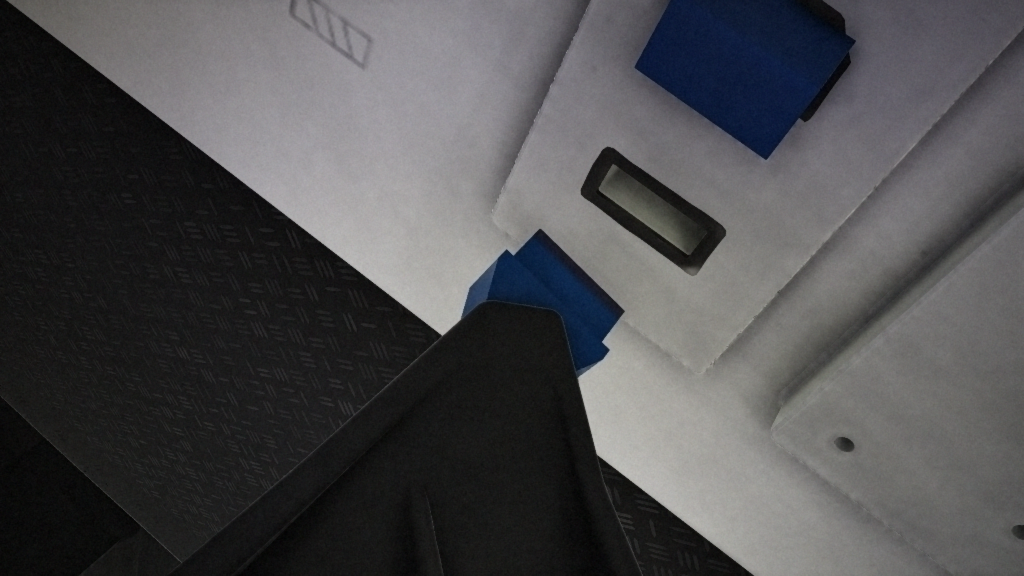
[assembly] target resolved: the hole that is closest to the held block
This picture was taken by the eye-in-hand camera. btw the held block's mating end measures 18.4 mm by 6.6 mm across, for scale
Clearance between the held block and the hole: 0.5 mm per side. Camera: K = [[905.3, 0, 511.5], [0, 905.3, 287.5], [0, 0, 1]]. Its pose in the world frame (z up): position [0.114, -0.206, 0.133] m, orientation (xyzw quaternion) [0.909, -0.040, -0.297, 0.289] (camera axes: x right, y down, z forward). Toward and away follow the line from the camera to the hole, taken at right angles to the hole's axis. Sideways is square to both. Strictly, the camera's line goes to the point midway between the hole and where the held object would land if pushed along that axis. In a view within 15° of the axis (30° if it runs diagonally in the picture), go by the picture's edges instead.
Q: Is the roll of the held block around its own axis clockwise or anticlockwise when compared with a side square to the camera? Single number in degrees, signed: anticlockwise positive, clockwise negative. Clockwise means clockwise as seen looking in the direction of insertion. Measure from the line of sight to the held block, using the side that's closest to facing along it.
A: -5

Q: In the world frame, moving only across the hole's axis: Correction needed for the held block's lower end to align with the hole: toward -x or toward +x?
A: +x

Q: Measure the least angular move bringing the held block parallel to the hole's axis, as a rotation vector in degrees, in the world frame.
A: [0, -1, 0]

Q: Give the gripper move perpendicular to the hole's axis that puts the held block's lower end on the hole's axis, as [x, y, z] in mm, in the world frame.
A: [4.8, 1.5, 0.0]

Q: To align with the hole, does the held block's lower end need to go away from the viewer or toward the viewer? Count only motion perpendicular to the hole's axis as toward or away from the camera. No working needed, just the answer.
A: Toward

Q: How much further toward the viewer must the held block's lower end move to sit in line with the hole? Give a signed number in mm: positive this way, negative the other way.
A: 4

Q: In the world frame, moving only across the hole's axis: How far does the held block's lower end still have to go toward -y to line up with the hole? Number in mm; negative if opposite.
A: -1

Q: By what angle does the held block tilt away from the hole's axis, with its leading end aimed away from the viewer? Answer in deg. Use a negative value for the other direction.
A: 1

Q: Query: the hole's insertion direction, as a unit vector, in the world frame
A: [0.00, 0.00, -1.00]

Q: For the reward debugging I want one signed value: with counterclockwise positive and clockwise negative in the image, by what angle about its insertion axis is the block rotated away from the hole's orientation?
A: -12°

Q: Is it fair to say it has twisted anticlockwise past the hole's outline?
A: No

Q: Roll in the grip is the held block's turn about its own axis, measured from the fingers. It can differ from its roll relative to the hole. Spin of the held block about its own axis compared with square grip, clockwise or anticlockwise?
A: Clockwise
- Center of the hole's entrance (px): (650, 211)
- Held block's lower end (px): (571, 279)
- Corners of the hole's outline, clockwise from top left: (612, 162), (708, 231), (687, 259), (594, 192)
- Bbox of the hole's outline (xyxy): [594, 162, 708, 259]

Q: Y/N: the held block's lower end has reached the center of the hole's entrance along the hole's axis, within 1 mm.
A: No
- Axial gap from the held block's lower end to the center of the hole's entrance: 20 mm
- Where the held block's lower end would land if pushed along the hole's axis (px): (625, 217)
